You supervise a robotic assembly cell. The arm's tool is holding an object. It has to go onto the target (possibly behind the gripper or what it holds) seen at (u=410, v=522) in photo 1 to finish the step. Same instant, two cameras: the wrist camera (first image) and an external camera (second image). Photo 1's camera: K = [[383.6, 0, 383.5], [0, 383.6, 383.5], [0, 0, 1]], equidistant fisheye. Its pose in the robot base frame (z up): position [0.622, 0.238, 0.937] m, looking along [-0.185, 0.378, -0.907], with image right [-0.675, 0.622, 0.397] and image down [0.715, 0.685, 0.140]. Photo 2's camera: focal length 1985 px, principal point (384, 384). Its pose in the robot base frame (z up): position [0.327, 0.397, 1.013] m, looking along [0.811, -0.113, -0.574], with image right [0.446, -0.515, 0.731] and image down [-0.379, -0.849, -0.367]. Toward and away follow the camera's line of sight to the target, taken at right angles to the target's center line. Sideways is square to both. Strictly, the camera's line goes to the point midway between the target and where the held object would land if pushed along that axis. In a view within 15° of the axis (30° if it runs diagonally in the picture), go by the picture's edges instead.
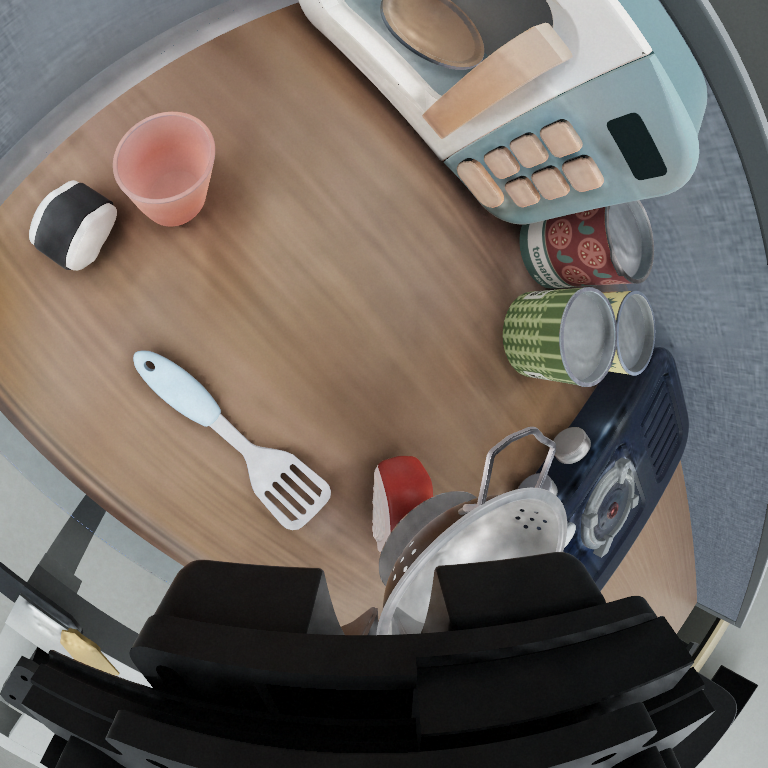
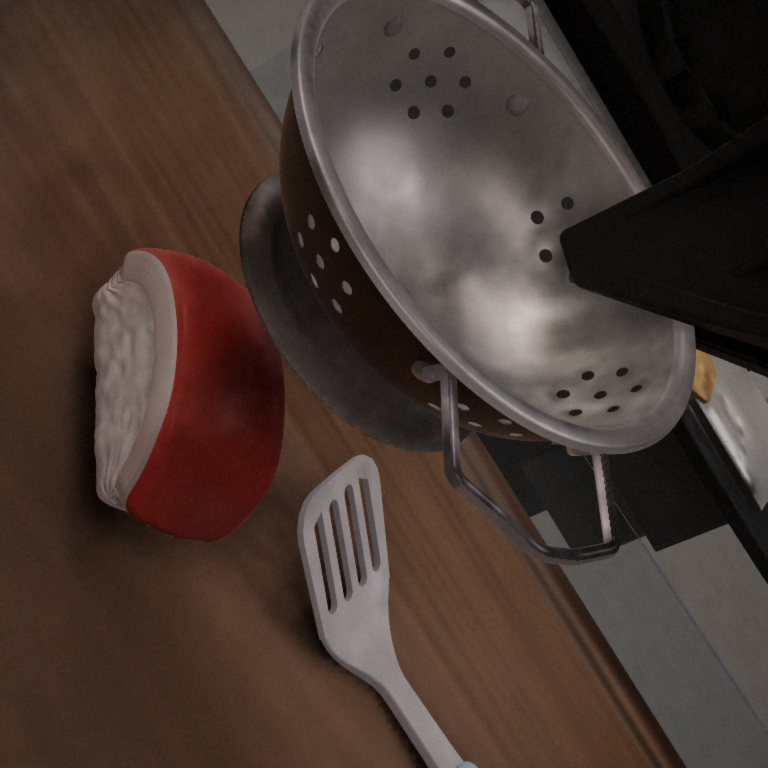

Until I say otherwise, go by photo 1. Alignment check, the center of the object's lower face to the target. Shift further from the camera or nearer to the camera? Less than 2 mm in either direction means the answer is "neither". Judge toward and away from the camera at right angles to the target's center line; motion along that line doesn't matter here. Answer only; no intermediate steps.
further

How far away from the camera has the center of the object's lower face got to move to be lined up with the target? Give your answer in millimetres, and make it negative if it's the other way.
2.8

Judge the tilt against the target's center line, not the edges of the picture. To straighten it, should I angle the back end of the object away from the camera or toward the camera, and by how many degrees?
Toward the camera, 7 degrees

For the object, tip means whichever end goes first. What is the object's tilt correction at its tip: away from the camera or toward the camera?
The tip needs 7° away from the camera.

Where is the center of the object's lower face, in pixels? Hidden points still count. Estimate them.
(435, 545)

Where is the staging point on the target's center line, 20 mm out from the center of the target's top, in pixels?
(428, 540)

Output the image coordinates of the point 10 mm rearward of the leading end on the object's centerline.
(447, 557)

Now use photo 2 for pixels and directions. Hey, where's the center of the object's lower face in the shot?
(365, 309)

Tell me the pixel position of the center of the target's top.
(249, 355)

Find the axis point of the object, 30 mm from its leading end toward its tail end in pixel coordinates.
(478, 225)

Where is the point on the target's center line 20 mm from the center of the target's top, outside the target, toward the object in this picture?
(323, 315)

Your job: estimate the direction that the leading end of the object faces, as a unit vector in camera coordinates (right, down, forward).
[-0.67, 0.48, 0.56]

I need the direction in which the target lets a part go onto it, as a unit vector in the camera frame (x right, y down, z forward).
[-0.73, 0.37, 0.57]

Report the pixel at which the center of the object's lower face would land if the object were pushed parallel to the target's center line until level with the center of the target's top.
(256, 367)

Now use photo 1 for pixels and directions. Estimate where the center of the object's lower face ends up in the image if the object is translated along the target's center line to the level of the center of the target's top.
(407, 519)
